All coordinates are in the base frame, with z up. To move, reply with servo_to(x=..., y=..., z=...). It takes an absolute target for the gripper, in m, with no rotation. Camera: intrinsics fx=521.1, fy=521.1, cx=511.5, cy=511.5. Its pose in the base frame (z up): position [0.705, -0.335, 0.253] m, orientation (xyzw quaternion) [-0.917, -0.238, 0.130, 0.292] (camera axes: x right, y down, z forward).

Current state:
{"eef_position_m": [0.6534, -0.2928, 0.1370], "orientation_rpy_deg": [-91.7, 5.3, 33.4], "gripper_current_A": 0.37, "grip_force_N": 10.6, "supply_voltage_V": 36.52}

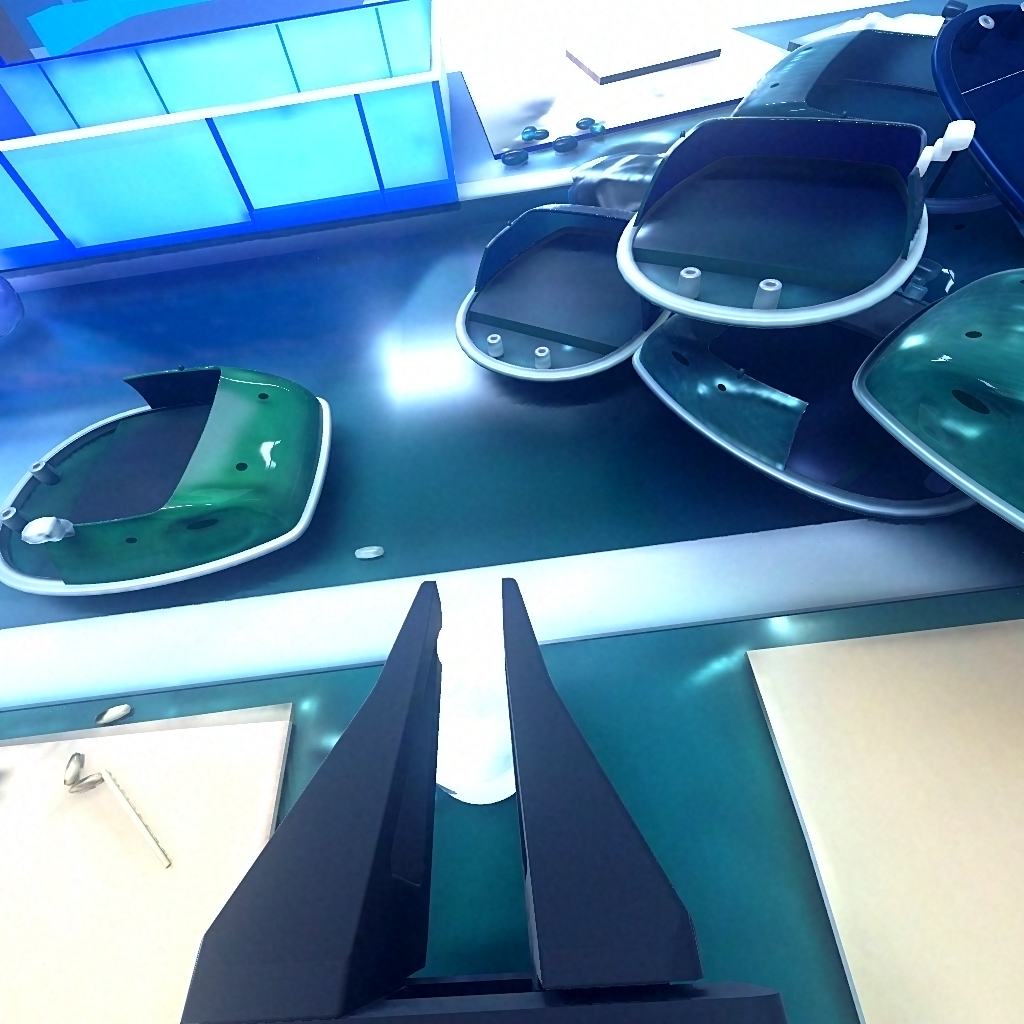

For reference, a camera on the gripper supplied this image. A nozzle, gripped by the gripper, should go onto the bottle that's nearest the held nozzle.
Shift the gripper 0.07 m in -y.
servo_to(x=0.6534, y=-0.3628, z=0.1370)

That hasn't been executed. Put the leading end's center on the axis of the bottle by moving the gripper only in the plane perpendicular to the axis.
servo_to(x=0.6479, y=-0.2994, z=0.1370)
